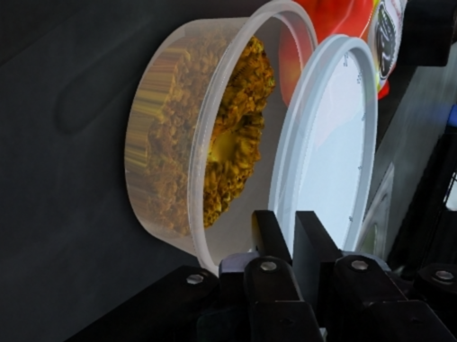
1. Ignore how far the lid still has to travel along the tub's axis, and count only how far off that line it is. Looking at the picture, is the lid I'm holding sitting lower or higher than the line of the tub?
lower
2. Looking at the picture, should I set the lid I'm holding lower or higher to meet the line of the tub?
higher
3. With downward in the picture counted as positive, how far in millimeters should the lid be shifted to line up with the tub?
-7.6 mm
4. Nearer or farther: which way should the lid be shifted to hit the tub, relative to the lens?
Nearer
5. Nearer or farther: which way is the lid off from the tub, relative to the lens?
Farther
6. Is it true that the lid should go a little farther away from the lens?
No
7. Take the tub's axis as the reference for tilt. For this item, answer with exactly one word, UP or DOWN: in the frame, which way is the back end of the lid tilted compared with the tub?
UP
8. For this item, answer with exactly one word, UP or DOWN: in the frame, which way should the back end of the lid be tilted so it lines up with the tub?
DOWN
